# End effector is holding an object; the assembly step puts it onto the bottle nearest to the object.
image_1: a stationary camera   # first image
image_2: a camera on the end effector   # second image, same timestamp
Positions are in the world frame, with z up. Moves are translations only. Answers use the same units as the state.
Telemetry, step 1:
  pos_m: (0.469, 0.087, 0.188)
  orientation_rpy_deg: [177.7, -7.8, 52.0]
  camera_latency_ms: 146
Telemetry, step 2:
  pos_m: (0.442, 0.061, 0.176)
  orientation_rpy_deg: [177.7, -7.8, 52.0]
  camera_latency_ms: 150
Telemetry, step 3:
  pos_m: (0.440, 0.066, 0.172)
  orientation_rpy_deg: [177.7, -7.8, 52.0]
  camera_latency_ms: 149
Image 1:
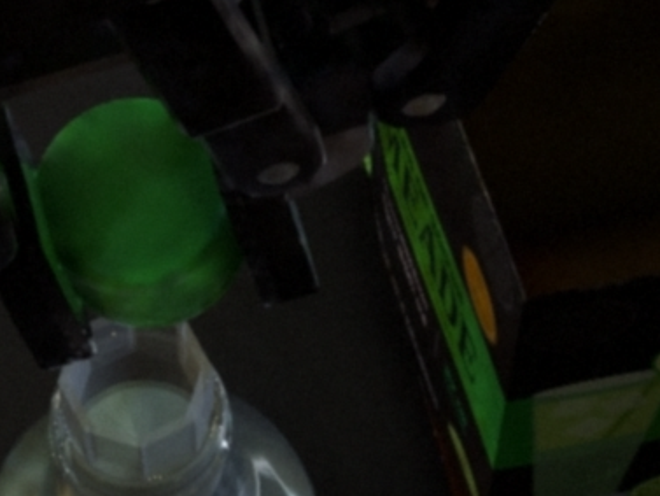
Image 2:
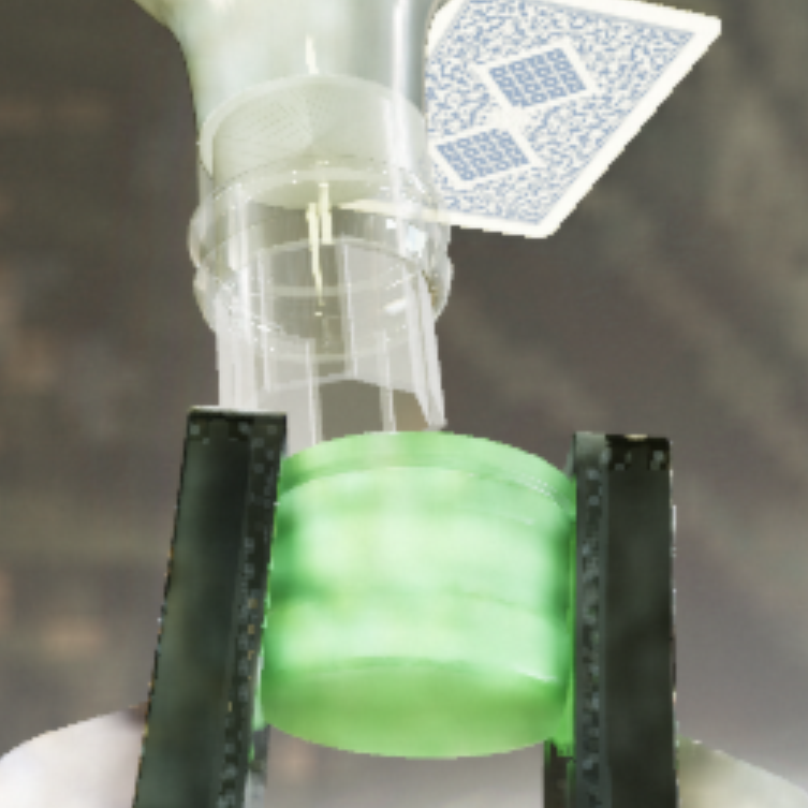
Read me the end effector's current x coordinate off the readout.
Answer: 0.440 m
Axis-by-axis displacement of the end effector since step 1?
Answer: (-0.029, -0.021, -0.016)
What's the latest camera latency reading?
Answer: 149 ms
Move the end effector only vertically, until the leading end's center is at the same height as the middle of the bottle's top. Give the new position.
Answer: (0.440, 0.066, 0.159)
